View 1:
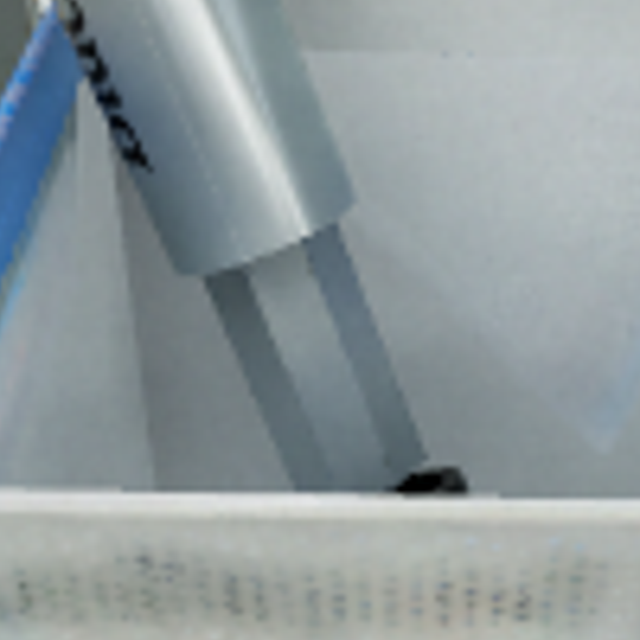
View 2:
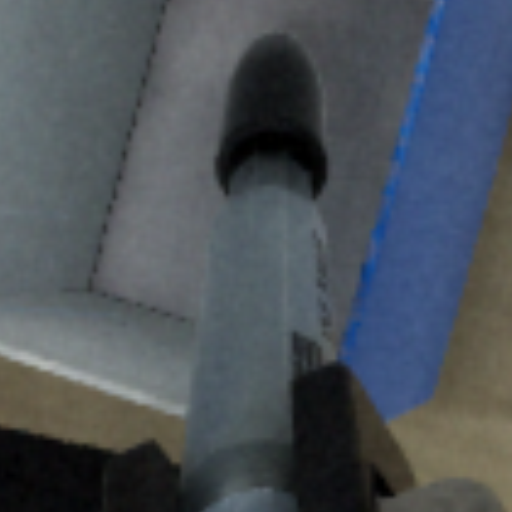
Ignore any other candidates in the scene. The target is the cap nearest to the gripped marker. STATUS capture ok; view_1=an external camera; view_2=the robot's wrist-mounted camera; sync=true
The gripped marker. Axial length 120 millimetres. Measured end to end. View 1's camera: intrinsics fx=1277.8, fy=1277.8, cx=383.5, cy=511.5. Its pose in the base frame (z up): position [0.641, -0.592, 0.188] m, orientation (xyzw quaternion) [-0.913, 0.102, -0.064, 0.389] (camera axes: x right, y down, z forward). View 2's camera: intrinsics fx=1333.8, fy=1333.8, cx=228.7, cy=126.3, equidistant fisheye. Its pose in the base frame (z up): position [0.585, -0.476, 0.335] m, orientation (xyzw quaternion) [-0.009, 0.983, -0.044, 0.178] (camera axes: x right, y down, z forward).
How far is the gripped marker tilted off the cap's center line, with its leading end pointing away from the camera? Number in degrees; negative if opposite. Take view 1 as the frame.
10.9

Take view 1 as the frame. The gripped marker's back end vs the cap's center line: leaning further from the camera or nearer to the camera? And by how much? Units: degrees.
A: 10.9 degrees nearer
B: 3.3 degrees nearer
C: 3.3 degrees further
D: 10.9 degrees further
A
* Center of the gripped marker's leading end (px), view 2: (270, 190)
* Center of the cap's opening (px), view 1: (370, 504)
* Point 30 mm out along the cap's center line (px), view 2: (267, 257)

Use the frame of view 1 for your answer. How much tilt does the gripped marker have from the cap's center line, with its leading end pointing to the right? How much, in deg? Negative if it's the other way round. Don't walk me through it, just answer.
1.5

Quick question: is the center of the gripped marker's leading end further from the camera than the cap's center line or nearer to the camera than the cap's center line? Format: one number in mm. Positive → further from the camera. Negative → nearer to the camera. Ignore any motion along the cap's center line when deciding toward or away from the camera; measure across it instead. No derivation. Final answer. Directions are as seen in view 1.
2.7
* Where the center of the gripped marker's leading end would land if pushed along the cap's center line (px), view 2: (271, 181)
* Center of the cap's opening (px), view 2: (271, 170)
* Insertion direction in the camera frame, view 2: [0.06, -0.49, 0.87]
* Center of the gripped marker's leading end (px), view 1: (361, 475)
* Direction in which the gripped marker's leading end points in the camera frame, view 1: [0.35, 0.85, 0.39]
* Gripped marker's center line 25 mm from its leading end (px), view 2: (269, 240)
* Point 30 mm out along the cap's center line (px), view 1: (273, 251)
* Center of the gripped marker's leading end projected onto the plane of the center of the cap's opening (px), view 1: (370, 500)
